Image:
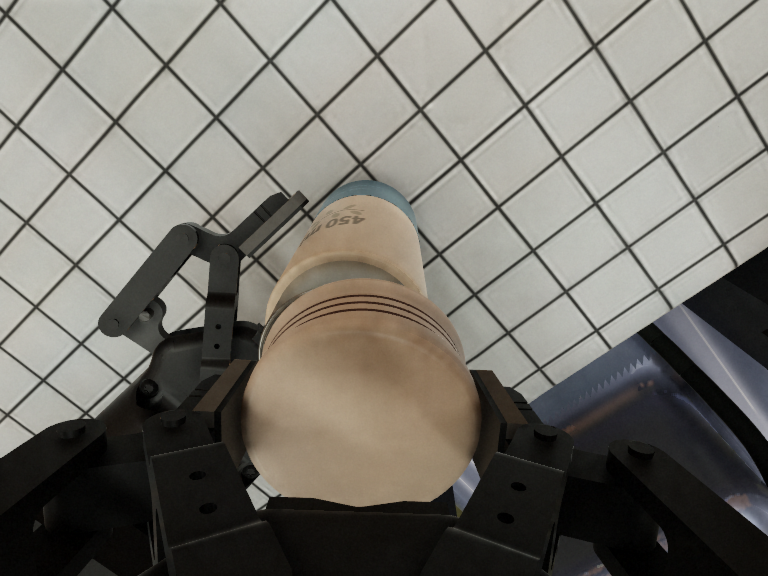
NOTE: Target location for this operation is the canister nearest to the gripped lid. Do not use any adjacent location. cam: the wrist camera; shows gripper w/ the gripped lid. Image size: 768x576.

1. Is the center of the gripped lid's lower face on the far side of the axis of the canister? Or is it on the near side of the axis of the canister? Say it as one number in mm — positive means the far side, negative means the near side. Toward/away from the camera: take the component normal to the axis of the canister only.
-3.4

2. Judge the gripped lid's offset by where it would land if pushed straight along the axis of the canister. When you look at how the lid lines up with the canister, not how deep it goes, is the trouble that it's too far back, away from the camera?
No

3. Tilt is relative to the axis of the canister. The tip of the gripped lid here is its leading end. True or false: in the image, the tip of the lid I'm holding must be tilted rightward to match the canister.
True

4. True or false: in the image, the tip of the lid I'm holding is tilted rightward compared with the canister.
False

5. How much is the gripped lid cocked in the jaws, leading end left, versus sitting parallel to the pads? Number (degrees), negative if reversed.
0
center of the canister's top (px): (341, 363)
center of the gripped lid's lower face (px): (363, 371)
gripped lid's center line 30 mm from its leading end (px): (361, 432)
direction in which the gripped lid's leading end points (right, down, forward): [-0.02, -0.38, 0.92]
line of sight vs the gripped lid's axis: 32°
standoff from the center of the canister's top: 8.3 mm
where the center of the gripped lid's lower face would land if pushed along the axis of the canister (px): (365, 358)
